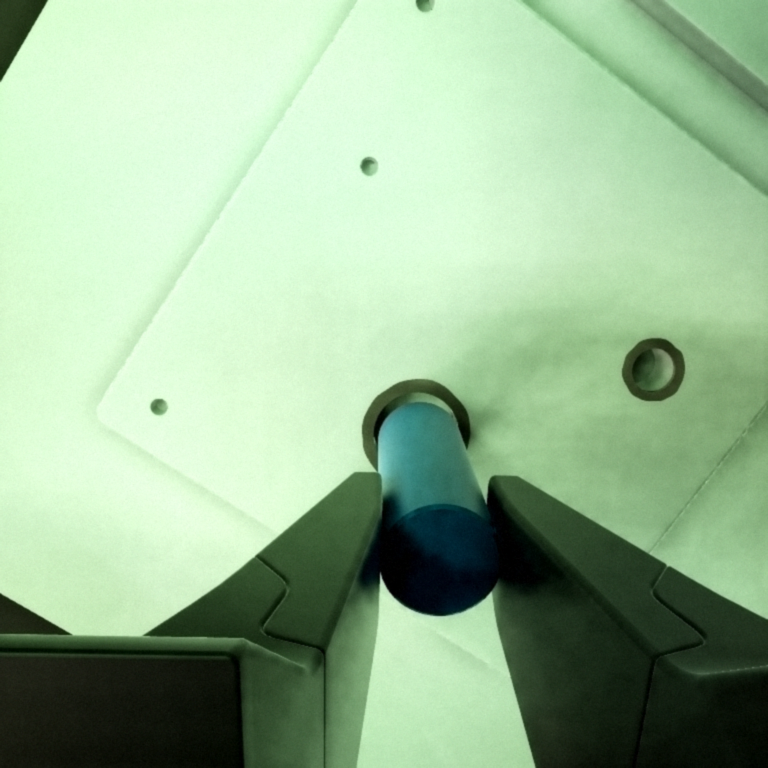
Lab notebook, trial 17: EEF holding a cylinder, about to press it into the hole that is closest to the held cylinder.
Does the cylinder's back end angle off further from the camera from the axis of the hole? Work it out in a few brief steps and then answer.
If it were straight, the cylinder would be seen about 16° from end-on
It's seen about 19° from end-on
Its back end leans 19 - 16 = 3° further from the camera, so its leading end points nearer to the camera
So: yes

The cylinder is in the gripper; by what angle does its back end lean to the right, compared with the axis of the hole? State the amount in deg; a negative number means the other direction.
-3
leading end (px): (419, 440)
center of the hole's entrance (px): (416, 434)
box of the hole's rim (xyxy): [373, 392, 458, 475]
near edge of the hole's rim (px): (402, 394)
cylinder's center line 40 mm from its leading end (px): (435, 529)
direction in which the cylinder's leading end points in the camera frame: [-0.01, -0.24, 0.97]
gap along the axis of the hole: 4.2 mm
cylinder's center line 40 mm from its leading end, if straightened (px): (445, 515)
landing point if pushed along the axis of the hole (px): (417, 435)
